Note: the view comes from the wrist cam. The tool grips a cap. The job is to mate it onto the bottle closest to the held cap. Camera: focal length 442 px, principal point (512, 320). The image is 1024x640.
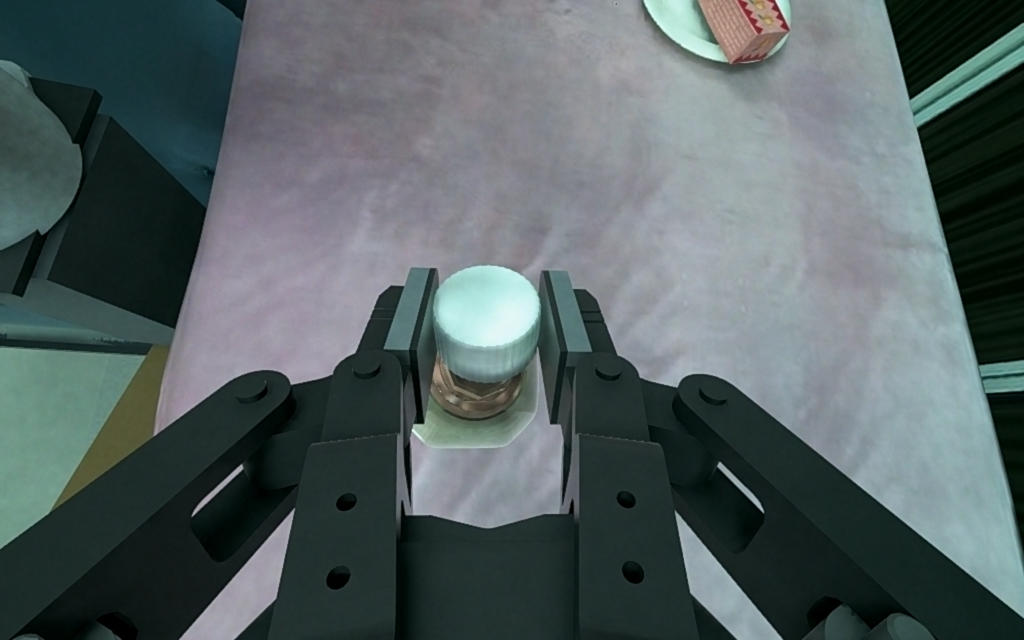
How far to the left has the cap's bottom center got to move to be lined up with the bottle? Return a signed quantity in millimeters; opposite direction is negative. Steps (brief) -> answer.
Bottom at (487, 339), bottle at (482, 358)
Gap along the axis ≈ 14.2 mm
Pushed straight on, it lands at (482, 348)
Its miss has a component of 0.0 px to the right
Scale that way ≈ 3.18 px/mm
Offset = 0.0 / 3.18 = 0.0 mm
So: 0.0
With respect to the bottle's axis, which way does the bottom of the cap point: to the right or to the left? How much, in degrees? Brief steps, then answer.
Bottom at (487, 339)
10 mm back along its center line: (486, 317)
If it were straight, that would be at (491, 331)
The difference has a component of 4.6 px to the left
At about 3.77 px/mm, that's 4.6 / 3.77 = 1.2 mm
Its top leans asin(1.2 / 10) = 7° that way, so its bottom points to the right
So: right, 7°
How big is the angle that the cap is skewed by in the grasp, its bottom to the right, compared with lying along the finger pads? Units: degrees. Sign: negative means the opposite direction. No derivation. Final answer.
1
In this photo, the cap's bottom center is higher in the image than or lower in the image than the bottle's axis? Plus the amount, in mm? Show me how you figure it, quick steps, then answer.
Bottom at (487, 339), bottle at (482, 358)
Gap along the axis ≈ 14.2 mm
Pushed straight on, it lands at (482, 348)
Its miss has a component of 10.7 px toward the top of the picture
Scale that way ≈ 3.16 px/mm
Offset = 10.7 / 3.16 = 3.4 mm
So: higher, 3.4 mm
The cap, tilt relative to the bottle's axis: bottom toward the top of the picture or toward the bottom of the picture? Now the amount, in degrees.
down, 24°
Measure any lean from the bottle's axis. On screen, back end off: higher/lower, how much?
Higher, 24°
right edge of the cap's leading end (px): (537, 337)
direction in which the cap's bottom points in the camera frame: [-0.03, 0.62, 0.79]
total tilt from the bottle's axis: 25°
